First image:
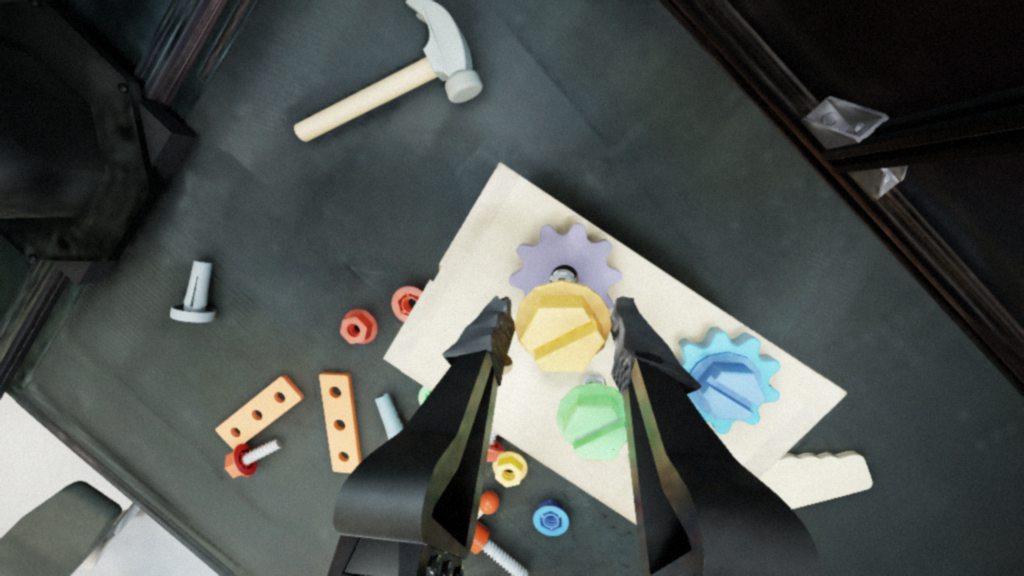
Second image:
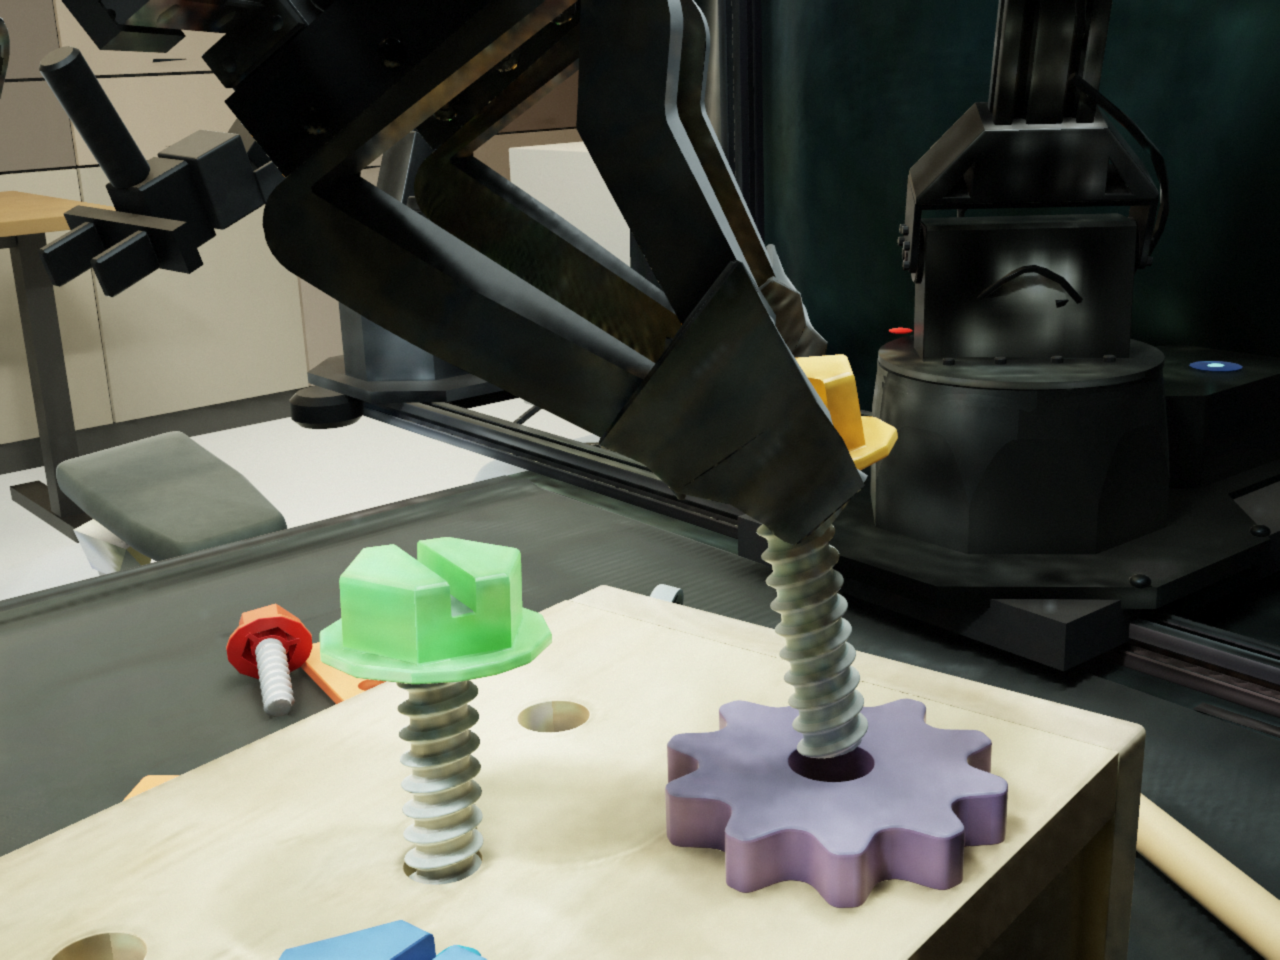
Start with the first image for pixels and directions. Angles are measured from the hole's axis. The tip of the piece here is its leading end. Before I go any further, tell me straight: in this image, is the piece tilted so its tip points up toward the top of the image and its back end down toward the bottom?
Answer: Yes

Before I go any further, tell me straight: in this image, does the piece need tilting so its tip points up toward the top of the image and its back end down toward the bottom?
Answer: No

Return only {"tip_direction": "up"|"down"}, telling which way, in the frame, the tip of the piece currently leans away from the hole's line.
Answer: {"tip_direction": "up"}
